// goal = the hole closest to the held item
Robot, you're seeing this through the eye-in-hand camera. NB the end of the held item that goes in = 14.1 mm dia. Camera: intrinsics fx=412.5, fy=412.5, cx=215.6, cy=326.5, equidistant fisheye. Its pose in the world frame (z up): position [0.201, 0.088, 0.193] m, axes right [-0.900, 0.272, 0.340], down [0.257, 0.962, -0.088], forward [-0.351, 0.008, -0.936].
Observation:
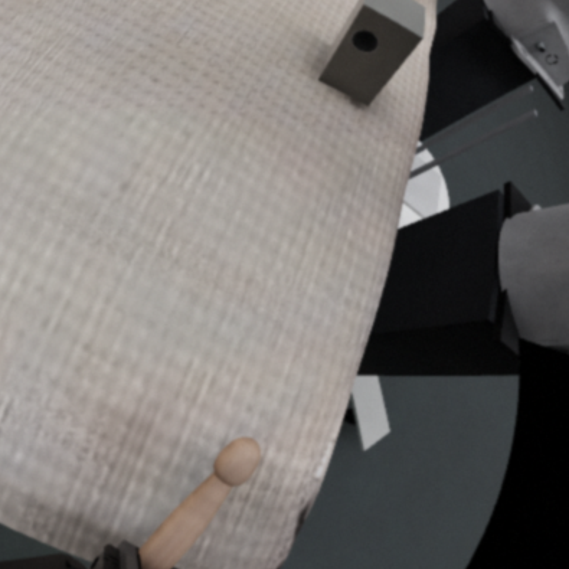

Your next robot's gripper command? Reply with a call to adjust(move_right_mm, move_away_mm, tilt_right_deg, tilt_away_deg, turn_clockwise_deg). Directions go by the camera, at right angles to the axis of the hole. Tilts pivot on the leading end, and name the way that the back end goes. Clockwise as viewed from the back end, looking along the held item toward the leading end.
adjust(-7.3, 6.5, 17, -11, 0)
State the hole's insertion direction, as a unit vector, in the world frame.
[-0.63, -0.78, 0.00]
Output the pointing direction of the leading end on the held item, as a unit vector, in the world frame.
[-0.74, -0.61, 0.28]
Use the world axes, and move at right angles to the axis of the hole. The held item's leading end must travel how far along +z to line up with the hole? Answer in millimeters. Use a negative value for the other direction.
-9
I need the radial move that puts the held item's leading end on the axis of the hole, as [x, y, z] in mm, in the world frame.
[2.9, -2.4, -9.1]
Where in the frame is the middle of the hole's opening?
(364, 41)
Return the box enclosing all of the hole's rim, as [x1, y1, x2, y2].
[352, 30, 377, 51]
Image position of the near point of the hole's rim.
(367, 31)
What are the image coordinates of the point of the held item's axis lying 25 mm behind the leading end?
(212, 492)
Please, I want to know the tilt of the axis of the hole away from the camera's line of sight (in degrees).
33
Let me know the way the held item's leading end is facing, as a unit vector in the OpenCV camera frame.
[0.59, -0.80, -0.01]
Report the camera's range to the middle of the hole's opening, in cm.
28.2 cm
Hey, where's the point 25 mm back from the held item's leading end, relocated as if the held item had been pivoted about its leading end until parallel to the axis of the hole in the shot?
(229, 505)
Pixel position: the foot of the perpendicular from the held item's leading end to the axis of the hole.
(235, 433)
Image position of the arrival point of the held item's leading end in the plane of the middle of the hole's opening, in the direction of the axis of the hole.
(378, 37)
